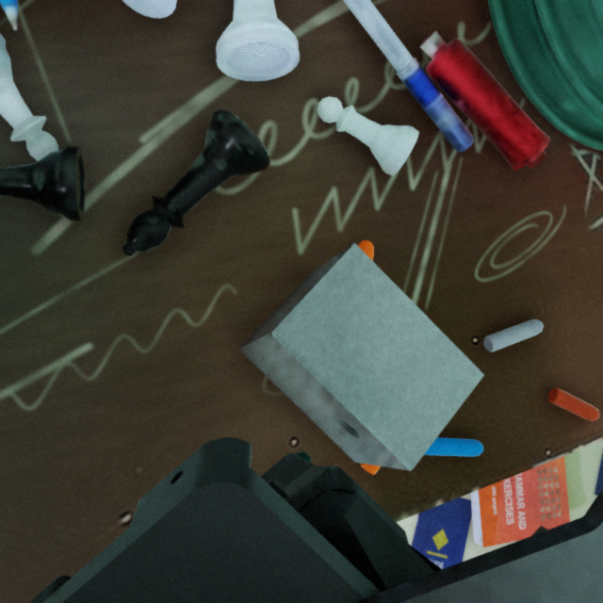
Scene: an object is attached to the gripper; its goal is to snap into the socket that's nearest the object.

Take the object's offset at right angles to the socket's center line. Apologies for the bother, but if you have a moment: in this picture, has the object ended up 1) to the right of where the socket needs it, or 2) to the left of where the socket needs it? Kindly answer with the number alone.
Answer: 2

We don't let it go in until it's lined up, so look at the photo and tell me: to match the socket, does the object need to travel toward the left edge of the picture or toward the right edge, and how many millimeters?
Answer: Toward the right edge, 5 mm

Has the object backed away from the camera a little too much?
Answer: No
